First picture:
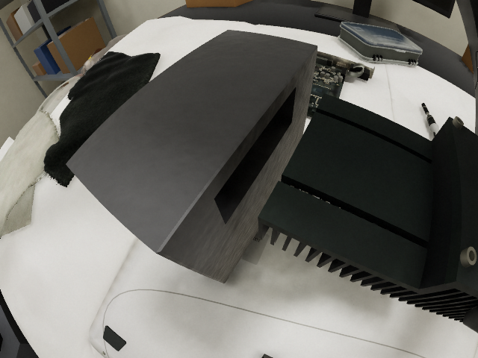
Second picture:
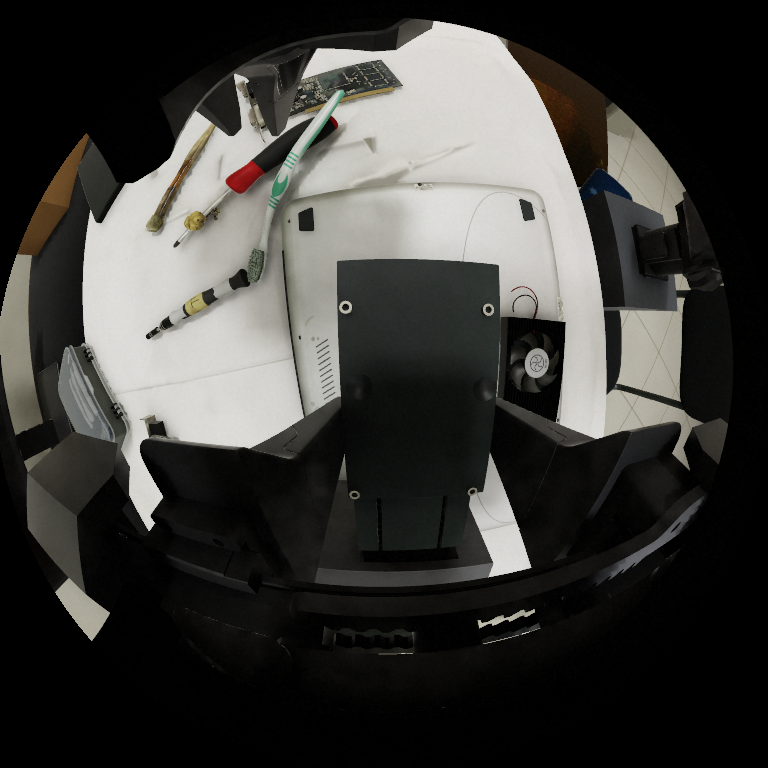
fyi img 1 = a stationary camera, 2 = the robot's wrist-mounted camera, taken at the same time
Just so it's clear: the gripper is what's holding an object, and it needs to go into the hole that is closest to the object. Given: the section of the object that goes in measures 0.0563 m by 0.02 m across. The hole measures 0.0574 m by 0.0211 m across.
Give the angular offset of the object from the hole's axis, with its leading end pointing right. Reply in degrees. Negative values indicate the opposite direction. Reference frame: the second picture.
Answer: 0.8
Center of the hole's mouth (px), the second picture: x=408, y=549
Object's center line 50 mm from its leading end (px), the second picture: x=412, y=464
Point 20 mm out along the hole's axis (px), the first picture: x=315, y=171
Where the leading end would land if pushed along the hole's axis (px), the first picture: x=265, y=145
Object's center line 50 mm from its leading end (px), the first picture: x=419, y=215
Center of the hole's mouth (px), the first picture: x=264, y=149
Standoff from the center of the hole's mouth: 12.4 mm
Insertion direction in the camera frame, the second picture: [0.00, 0.98, 0.21]

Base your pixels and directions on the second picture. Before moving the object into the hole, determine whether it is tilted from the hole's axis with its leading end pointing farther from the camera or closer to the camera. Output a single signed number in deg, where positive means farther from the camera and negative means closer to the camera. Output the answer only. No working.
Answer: 0.6

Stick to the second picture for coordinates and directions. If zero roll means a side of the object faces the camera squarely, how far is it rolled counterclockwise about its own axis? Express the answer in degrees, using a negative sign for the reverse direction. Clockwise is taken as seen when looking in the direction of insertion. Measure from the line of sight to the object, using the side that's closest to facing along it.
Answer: 6.4
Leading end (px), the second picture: x=409, y=537
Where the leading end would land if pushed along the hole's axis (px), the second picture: x=408, y=551
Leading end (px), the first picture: x=296, y=158
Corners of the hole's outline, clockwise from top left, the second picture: x=362, y=537, x=451, y=535, x=458, y=558, x=359, y=561

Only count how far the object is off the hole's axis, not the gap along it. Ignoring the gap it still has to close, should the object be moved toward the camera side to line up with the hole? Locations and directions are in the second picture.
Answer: No

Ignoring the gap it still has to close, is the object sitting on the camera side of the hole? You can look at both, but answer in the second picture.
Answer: Yes
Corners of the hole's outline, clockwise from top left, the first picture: x=296, y=86, x=291, y=122, x=225, y=224, x=214, y=198
